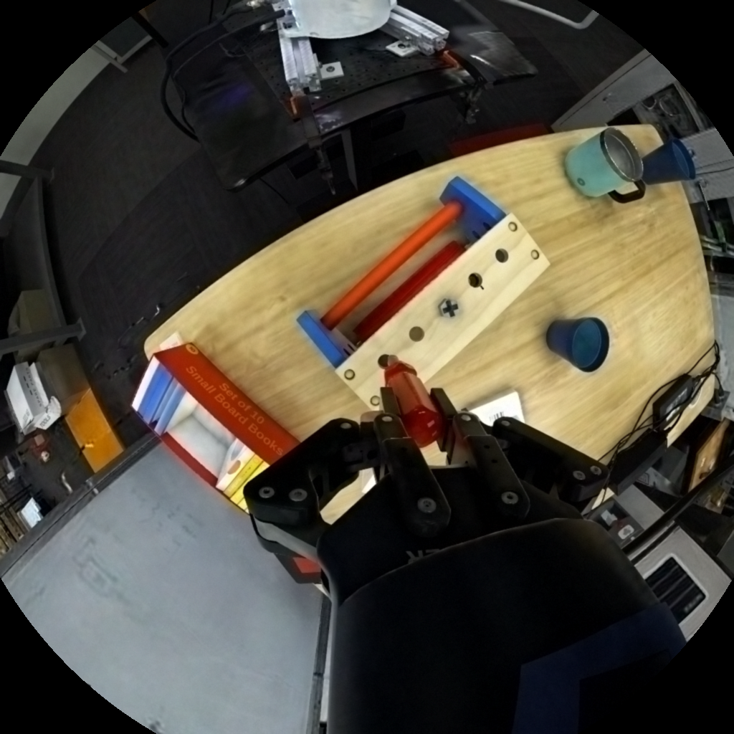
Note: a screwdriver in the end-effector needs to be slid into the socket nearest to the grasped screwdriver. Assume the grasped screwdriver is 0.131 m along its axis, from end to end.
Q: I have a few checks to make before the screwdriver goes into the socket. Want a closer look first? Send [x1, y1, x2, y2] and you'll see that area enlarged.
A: [340, 320, 440, 420]
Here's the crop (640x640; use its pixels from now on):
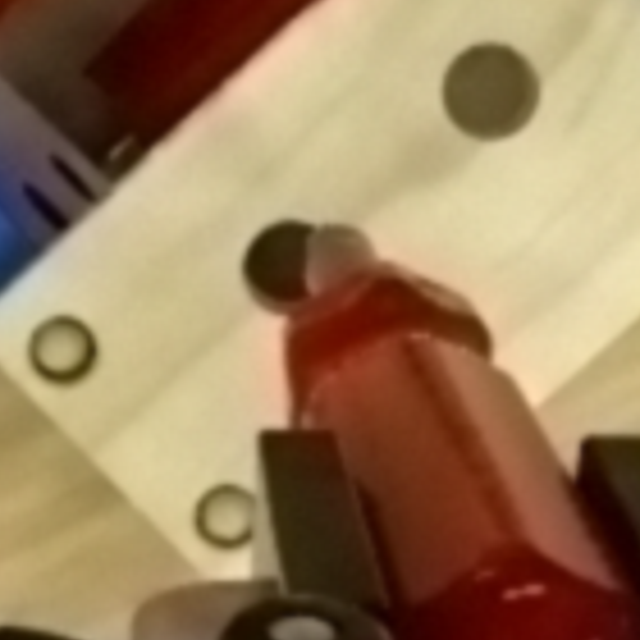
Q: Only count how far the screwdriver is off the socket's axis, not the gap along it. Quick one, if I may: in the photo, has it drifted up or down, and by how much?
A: Up, 8.3 mm
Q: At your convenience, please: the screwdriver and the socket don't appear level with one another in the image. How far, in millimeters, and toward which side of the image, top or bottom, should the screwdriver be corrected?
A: Toward the bottom, 8.3 mm
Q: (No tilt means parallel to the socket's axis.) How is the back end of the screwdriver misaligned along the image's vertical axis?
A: Tilted down
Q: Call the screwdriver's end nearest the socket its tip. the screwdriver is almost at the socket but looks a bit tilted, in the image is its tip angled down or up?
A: its tip is angled up.
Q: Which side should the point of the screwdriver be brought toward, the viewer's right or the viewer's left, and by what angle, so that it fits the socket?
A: The viewer's right, 3°
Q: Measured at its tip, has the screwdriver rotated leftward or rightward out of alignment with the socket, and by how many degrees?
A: Leftward, 3°
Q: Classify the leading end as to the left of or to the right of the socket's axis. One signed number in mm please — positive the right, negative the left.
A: +4.5
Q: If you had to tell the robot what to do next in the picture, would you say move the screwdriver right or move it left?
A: I'd say move it left.
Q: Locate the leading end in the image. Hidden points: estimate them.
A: (328,236)
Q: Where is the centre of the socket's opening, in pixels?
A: (292,268)
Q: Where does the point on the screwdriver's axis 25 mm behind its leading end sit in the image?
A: (350,290)
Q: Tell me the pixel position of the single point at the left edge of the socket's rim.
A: (243,268)
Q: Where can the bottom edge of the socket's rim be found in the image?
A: (291,315)
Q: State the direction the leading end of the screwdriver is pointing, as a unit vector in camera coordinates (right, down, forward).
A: [-0.04, -0.31, 0.95]
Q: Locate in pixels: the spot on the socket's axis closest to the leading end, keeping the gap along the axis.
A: (296,292)
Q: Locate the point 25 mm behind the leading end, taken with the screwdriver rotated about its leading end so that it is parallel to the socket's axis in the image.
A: (340,273)
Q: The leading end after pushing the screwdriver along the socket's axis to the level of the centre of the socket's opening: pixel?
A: (322,215)
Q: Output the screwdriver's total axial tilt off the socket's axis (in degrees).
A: 6
